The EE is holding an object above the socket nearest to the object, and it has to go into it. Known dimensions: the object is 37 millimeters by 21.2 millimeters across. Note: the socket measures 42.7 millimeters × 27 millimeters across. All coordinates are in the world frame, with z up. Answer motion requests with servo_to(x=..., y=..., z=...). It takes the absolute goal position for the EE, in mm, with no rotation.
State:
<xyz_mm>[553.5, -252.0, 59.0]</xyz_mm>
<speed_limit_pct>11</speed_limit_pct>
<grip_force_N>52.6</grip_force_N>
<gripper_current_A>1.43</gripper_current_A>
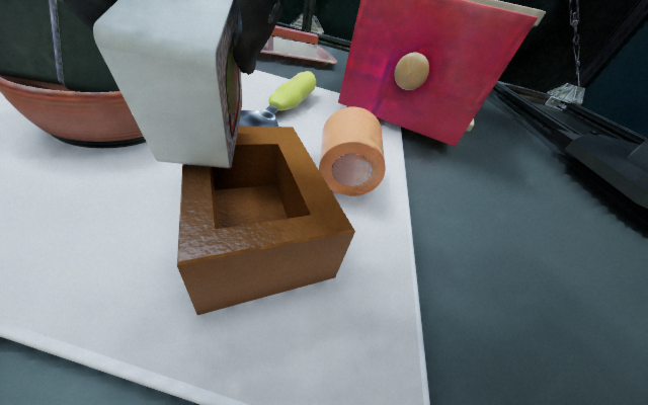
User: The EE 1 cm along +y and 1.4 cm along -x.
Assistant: servo_to(x=539.5, y=-242.0, z=59.0)

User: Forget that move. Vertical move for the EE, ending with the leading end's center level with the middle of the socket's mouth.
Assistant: servo_to(x=553.5, y=-252.0, z=53.2)
